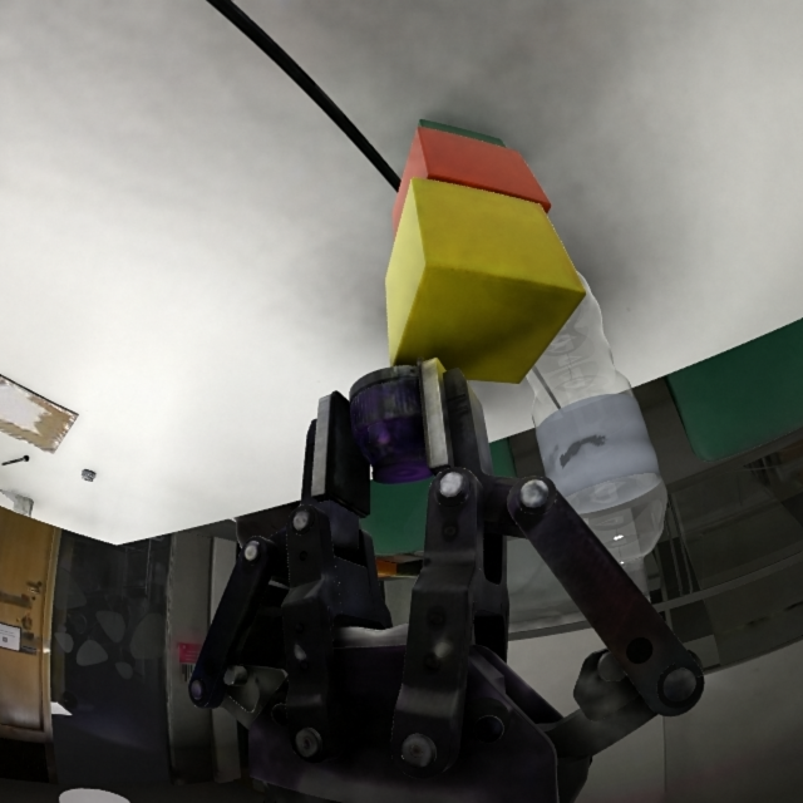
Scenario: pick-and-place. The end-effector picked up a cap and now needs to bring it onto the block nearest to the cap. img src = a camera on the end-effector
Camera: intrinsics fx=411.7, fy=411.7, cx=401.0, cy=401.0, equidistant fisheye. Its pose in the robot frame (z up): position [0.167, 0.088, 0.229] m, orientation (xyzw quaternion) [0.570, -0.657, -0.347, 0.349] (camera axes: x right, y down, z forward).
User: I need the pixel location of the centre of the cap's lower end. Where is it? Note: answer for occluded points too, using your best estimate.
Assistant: (396, 390)
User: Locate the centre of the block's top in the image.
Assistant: (483, 336)
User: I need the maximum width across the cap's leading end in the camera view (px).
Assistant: 95 px
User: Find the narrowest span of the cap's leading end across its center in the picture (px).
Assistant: 46 px
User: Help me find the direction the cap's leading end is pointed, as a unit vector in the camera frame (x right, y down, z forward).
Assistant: [-0.11, -0.88, 0.46]
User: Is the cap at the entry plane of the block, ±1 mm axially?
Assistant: no
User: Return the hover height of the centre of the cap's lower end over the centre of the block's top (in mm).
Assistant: 5.5 mm
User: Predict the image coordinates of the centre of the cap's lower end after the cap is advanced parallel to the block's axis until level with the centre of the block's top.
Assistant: (395, 377)
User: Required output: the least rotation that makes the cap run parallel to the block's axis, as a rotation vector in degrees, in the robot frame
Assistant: [-2, 4, 0]
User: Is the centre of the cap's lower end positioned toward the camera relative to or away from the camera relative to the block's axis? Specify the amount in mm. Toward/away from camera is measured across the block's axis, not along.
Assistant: away, 15.5 mm
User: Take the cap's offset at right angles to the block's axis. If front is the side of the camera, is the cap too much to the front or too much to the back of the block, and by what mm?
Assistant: Too much to the back, 15.5 mm.
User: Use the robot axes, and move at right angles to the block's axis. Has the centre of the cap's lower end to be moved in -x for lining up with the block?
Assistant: no
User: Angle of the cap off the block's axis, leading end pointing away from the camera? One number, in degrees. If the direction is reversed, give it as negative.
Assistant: -4
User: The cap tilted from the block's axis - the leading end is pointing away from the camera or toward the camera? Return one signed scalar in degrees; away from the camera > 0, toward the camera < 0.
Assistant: -4
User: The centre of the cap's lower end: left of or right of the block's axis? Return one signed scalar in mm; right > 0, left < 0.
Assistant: -30.3
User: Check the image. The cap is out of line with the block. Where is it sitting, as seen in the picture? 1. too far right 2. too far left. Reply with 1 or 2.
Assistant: 2
